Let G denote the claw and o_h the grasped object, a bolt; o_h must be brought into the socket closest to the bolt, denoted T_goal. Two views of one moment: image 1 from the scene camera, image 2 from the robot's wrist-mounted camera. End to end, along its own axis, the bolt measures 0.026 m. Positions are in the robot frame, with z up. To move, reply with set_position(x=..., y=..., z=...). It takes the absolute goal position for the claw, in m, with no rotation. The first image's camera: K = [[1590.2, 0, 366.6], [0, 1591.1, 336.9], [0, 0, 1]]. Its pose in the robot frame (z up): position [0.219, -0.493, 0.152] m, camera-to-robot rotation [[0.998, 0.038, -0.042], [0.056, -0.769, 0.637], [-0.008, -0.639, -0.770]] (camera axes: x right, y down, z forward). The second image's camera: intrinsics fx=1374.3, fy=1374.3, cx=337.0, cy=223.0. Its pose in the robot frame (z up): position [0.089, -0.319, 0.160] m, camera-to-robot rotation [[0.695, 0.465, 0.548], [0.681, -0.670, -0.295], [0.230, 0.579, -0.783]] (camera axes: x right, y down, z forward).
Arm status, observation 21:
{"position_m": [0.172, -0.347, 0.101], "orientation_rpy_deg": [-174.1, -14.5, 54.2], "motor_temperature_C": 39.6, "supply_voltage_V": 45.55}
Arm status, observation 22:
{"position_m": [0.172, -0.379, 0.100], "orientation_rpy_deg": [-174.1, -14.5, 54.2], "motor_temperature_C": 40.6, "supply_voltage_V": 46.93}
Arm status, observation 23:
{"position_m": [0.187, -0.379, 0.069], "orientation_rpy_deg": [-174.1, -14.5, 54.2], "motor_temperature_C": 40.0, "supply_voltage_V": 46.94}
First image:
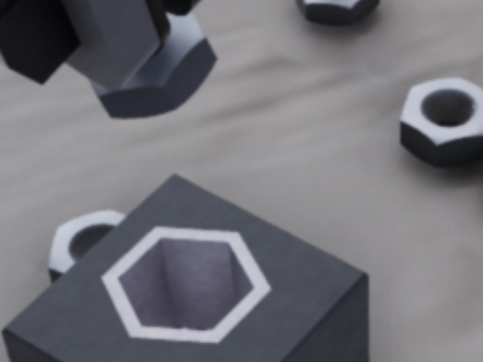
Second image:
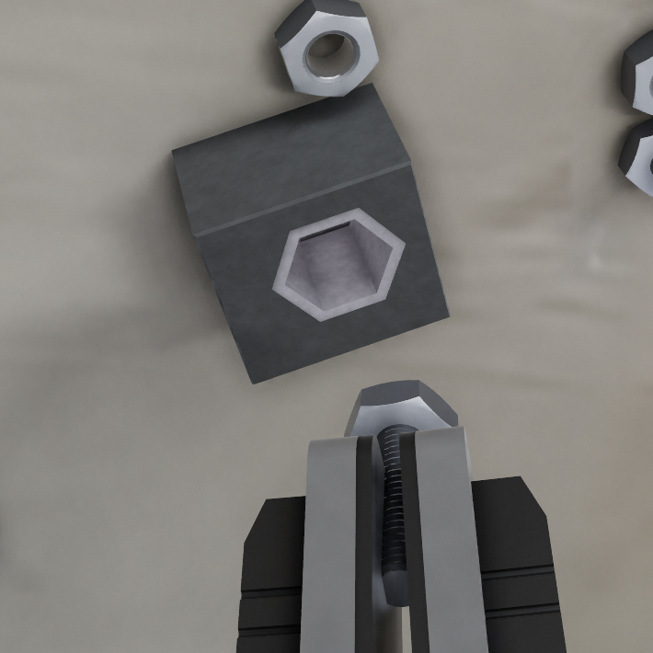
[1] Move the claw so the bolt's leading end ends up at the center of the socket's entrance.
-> set_position(x=0.187, y=-0.379, z=0.039)
